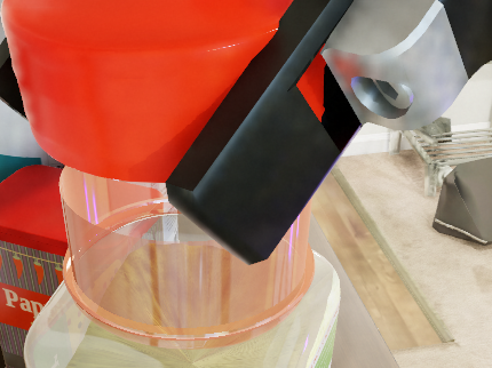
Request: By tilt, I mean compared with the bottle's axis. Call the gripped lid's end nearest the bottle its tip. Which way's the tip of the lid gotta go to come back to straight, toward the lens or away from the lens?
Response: Toward
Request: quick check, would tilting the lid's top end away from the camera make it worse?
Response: no
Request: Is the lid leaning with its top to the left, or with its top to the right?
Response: Top to the left
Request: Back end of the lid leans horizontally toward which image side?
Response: Left
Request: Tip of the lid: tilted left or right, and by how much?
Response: Right by 5°
